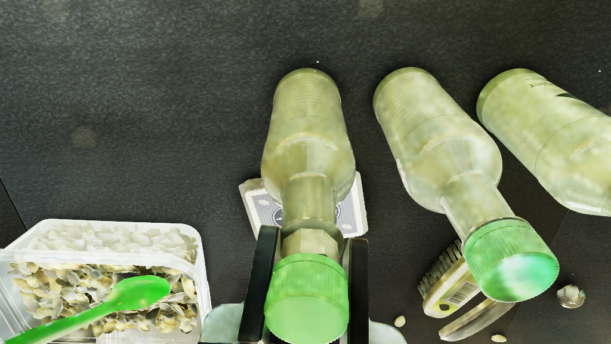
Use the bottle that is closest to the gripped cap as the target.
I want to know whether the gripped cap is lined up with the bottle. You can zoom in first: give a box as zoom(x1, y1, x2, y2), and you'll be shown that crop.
zoom(250, 230, 360, 340)
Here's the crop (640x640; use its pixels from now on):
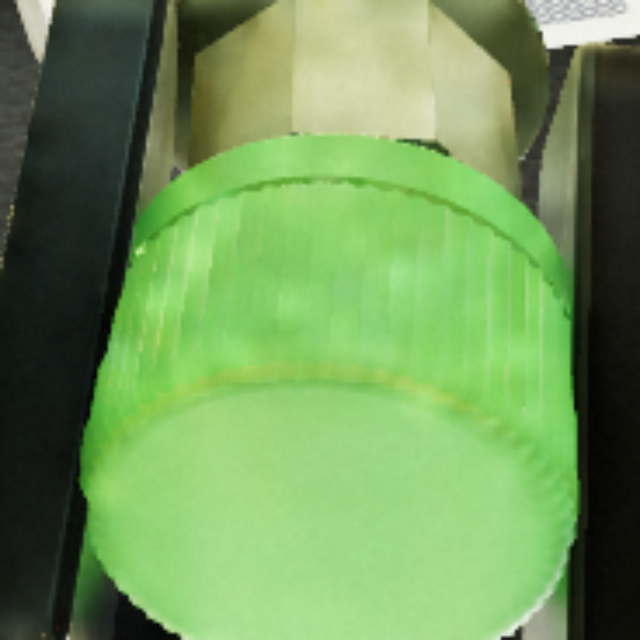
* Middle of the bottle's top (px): (347, 257)
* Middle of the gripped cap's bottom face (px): (344, 301)
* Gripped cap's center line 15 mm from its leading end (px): (324, 523)
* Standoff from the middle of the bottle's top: 0.33 cm
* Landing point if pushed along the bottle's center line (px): (343, 256)
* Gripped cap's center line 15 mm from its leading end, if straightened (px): (347, 530)
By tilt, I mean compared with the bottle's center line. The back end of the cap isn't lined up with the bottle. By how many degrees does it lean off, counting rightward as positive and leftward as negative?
-5°
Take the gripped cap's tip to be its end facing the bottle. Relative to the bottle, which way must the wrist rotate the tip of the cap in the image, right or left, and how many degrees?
Left, 5 degrees
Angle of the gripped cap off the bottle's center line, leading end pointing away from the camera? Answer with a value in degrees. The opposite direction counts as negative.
2
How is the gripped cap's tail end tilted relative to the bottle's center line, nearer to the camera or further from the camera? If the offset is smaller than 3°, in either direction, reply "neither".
neither
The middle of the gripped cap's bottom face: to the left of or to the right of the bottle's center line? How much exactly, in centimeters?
Left, 0.02 cm
